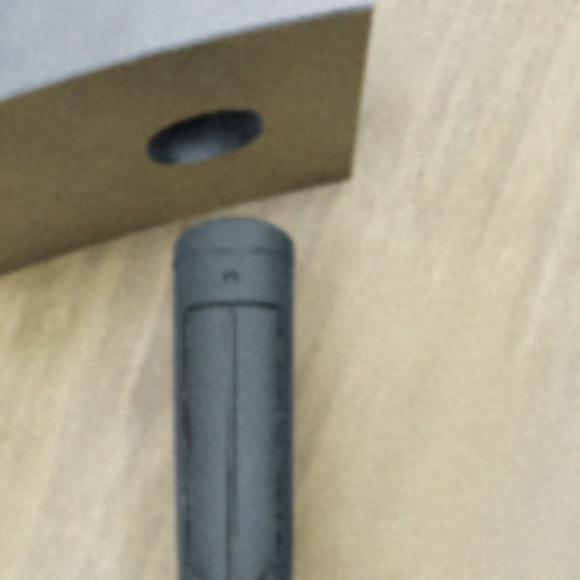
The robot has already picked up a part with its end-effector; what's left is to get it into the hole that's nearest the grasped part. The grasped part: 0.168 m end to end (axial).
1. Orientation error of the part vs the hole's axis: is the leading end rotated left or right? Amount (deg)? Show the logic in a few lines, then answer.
Leading end at [234, 233]
30 mm back along its center line: [232, 414]
If it were straight, that would be at [285, 408]
The difference has a component of 51.8 px left
At about 6.83 px/mm, that's 51.8 / 6.83 = 7.6 mm
Its tail end leans asin(7.6 / 30) = 15° that way, so its leading end points right
So: 15° right
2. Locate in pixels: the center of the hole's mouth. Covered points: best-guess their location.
[205, 137]
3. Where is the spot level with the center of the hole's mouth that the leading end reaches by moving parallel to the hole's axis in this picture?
[203, 132]
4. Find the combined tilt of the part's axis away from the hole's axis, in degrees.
15
